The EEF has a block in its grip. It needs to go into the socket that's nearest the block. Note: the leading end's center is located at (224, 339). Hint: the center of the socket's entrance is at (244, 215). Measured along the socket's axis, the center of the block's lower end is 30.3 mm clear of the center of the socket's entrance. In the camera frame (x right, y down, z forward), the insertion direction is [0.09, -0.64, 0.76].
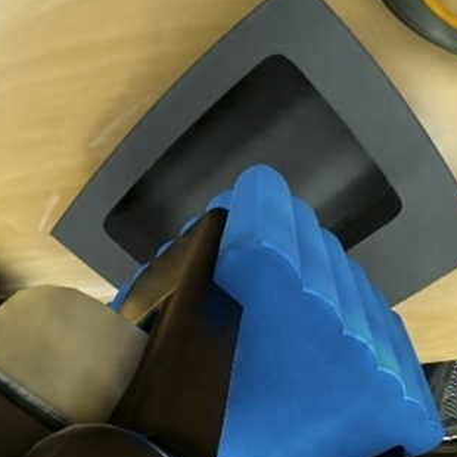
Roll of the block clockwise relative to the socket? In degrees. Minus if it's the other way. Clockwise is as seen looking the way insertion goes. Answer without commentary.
-0.4

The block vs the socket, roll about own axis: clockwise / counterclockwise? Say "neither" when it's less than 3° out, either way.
neither

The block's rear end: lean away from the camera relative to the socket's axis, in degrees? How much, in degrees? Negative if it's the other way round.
-2.5

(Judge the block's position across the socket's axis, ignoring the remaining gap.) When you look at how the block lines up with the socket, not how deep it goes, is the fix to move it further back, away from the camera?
No
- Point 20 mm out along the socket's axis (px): (235, 257)
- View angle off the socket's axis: 26.2°
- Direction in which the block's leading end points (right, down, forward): [0.06, -0.61, 0.79]
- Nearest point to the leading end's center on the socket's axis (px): (230, 286)
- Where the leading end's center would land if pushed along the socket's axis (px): (238, 261)
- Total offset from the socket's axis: 1.37 cm
